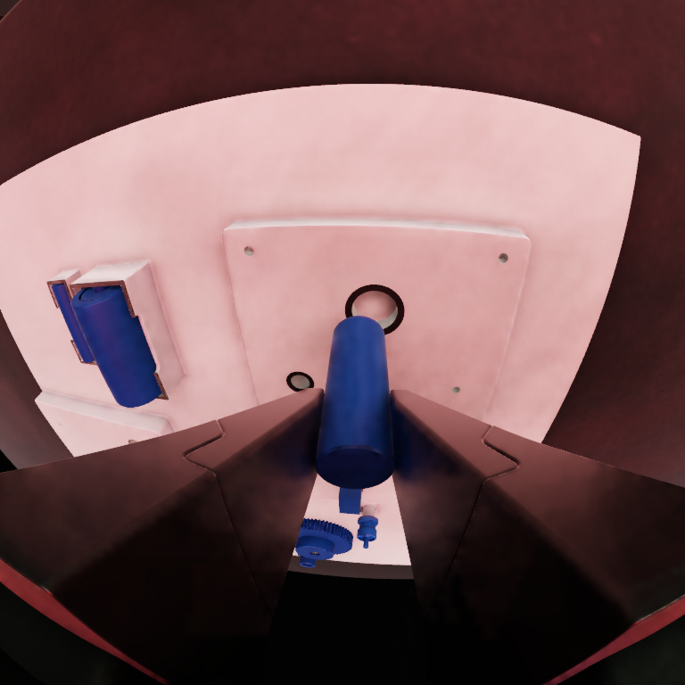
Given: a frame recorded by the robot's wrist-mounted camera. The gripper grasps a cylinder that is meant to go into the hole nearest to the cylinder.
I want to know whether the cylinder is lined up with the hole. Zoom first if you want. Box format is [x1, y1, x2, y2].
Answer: [190, 270, 510, 590]
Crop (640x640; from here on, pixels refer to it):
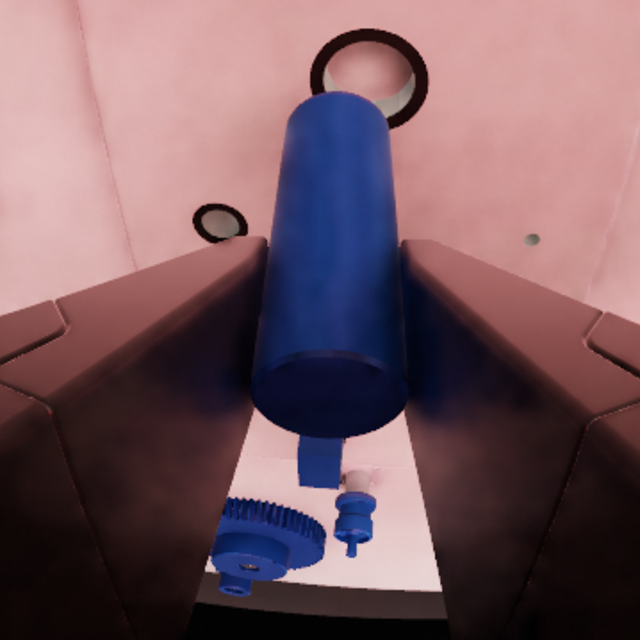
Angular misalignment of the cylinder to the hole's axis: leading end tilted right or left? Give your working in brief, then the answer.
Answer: Leading end at (337, 134)
30 mm back along its center line: (333, 272)
If it were straight, that would be at (318, 271)
The difference has a component of 14.7 px right
At about 8.19 px/mm, that's 14.7 / 8.19 = 1.8 mm
Its back end leans asin(1.8 / 30) = 3° that way, so its leading end points left
Final answer: left
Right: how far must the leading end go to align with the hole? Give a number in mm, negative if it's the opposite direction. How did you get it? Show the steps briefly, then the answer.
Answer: Leading end at (337, 134), hole at (369, 83)
Gap along the axis ≈ 21.6 mm
Pushed straight in, it lands at (346, 69)
Its miss has a component of 24.1 px left
Scale that way ≈ 5.41 px/mm
Offset = 24.1 / 5.41 = 4.5 mm
Final answer: +4.5
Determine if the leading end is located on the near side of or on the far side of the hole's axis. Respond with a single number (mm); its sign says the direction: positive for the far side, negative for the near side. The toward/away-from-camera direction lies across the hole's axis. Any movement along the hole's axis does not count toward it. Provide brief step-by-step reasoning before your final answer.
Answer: Leading end at (337, 134), hole at (369, 83)
Gap along the axis ≈ 21.6 mm
Pushed straight in, it lands at (346, 69)
Its miss has a component of 11.0 px to the near side
Scale that way ≈ 4.74 px/mm
Offset = 11.0 / 4.74 = 2.3 mm
Final answer: -2.3
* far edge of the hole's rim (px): (364, 122)
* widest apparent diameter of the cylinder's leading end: 104 px
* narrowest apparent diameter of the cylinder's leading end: 87 px
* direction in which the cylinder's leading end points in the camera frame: [0.05, -0.57, 0.82]
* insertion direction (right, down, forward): [0.11, -0.57, 0.82]
